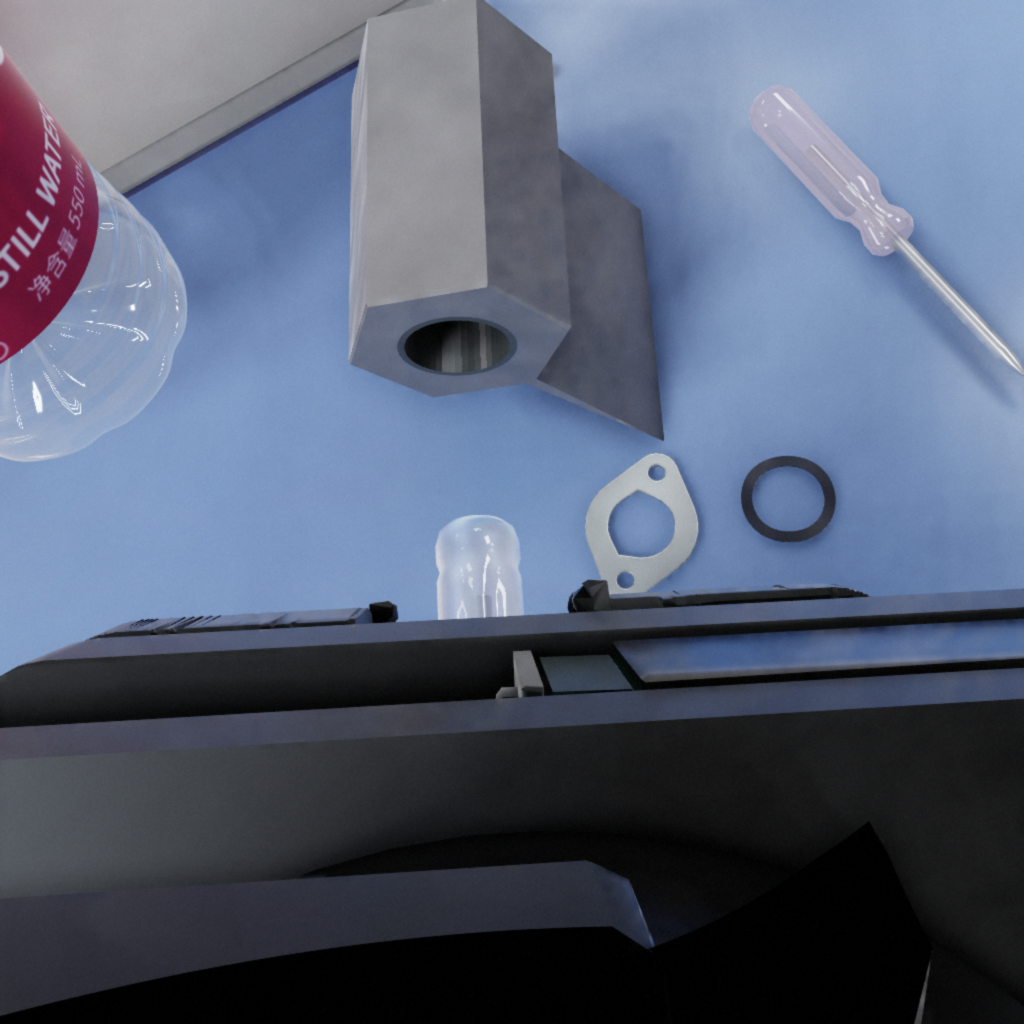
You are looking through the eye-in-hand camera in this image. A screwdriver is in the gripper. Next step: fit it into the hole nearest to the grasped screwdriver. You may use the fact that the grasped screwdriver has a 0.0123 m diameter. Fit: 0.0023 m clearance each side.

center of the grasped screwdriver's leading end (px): [476, 519]
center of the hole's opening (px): [457, 347]
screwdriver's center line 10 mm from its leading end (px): [479, 584]
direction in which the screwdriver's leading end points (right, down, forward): [-0.06, -0.94, 0.34]
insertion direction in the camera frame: [-0.04, -0.94, 0.34]
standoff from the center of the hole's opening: 31 mm
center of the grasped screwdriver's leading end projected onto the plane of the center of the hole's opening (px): [470, 337]
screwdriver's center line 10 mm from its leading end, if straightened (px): [478, 584]
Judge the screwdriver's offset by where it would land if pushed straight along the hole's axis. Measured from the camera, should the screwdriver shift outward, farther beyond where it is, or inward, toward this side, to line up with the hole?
Outward
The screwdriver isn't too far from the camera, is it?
No, it isn't.
